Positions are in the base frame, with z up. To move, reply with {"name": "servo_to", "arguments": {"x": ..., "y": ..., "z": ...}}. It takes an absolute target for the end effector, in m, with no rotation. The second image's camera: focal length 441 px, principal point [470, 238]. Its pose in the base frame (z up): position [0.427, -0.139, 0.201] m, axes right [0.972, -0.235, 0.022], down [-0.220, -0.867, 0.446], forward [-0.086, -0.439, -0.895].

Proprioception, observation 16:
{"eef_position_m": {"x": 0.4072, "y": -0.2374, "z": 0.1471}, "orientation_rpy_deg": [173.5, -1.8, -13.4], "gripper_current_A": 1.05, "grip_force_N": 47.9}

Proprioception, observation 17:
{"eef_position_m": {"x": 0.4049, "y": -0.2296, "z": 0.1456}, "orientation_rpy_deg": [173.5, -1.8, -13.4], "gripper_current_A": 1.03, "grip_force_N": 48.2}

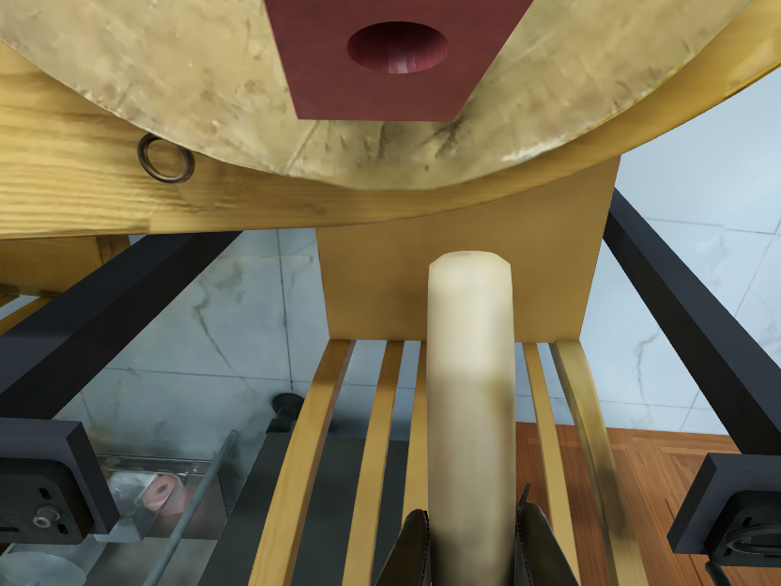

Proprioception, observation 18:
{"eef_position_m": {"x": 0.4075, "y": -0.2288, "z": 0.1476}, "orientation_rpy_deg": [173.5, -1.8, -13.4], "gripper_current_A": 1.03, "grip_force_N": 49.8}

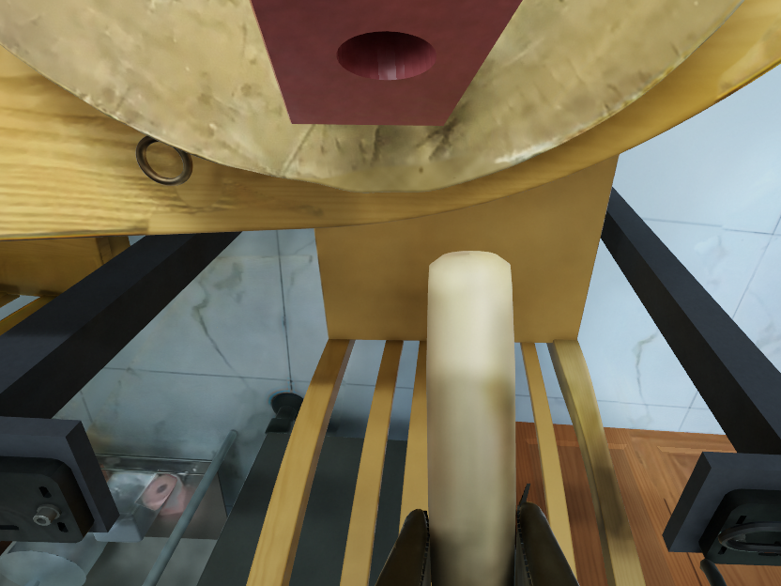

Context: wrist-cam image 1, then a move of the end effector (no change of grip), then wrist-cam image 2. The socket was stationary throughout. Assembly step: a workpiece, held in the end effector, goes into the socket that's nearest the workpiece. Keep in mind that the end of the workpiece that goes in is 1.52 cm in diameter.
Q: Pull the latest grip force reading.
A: 49.8 N
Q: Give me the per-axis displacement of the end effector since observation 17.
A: {"x": 0.0026, "y": 0.0008, "z": 0.0020}
